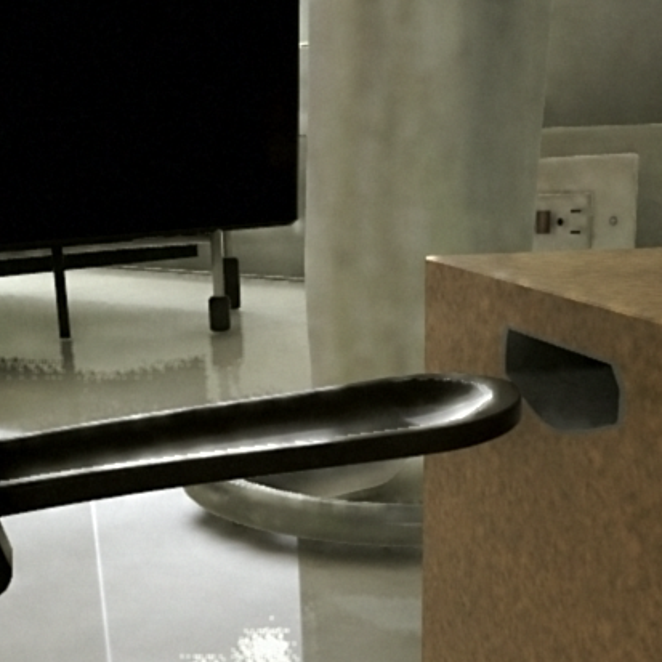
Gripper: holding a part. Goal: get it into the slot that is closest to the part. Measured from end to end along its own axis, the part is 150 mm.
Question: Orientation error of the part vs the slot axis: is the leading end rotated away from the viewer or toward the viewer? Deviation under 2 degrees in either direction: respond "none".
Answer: none

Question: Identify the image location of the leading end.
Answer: [512, 393]

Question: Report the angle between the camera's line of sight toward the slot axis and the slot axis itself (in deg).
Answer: 65

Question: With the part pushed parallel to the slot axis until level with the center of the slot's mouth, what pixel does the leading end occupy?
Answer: [559, 390]

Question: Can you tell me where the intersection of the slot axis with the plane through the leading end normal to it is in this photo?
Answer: [508, 390]

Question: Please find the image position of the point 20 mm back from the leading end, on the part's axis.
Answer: [331, 431]

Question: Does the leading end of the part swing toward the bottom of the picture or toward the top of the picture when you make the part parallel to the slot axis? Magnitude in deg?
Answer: 7 degrees down

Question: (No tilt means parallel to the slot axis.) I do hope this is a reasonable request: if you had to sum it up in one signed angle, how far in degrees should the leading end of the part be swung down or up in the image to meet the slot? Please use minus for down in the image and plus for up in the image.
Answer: -7°

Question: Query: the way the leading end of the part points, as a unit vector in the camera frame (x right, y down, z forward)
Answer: [0.95, -0.23, 0.20]

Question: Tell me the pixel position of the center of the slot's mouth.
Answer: [555, 387]

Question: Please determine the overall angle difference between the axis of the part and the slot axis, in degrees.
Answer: 7
